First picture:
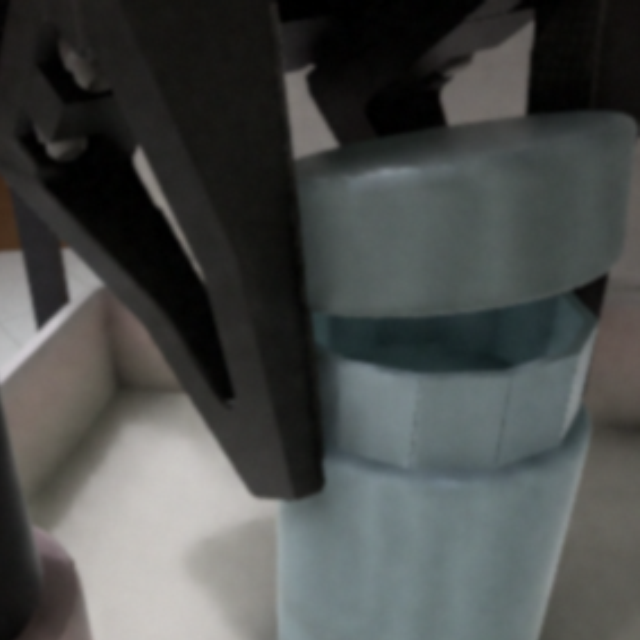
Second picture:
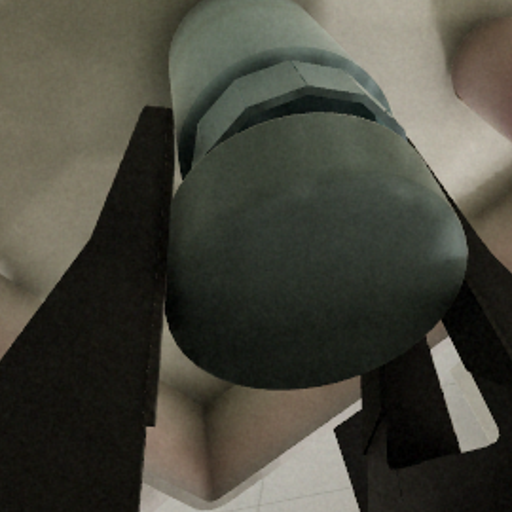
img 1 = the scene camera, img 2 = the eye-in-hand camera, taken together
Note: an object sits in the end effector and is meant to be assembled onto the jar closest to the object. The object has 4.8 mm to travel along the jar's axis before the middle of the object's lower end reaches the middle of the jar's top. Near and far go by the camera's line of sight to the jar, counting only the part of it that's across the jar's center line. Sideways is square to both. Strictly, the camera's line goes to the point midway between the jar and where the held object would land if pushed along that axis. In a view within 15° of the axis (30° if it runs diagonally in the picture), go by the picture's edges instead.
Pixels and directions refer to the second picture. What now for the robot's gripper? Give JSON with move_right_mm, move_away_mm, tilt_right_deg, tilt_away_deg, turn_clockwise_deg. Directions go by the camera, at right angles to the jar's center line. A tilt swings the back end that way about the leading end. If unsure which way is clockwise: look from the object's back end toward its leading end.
{"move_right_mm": 3.0, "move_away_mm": -2.1, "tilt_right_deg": 5, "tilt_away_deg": -7, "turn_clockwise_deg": 0}
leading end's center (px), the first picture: x=426, y=270
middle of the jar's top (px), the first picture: x=432, y=314
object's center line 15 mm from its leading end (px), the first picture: x=426, y=153
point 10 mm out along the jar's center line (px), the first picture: x=440, y=241
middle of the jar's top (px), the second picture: x=312, y=192
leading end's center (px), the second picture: x=306, y=225
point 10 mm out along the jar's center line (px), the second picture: x=328, y=224
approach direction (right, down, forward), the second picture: [-0.33, -0.48, 0.81]
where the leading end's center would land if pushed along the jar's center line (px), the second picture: x=299, y=209
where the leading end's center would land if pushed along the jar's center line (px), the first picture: x=422, y=304
